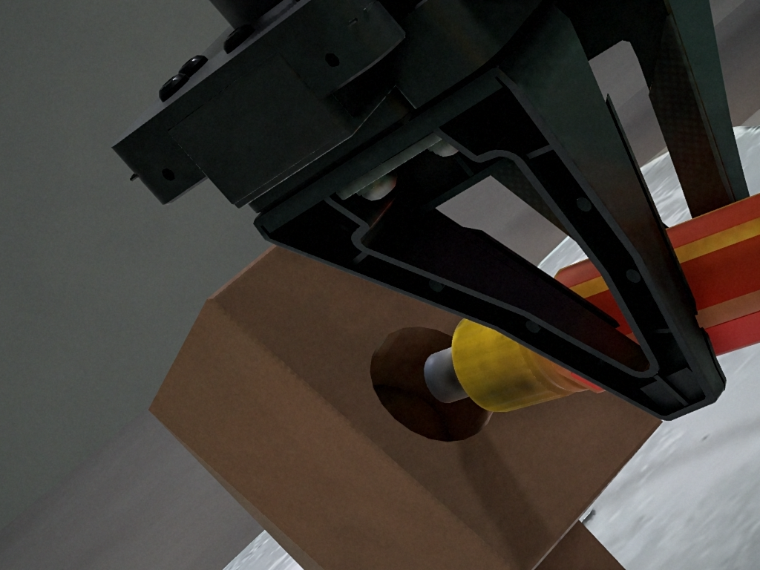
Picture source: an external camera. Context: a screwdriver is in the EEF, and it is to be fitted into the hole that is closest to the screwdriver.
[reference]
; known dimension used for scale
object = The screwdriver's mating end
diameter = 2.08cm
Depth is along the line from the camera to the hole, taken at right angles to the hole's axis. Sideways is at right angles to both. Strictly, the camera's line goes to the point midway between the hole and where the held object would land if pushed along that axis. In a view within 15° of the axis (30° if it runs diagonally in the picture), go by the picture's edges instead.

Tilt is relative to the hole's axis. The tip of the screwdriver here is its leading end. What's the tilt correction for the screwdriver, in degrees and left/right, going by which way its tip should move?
25° right

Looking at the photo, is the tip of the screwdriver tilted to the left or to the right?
To the left.

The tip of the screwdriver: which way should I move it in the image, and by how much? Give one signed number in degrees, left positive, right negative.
-25°

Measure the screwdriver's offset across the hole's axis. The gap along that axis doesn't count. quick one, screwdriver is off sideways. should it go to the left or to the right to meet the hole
to the left

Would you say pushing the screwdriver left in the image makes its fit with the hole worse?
No
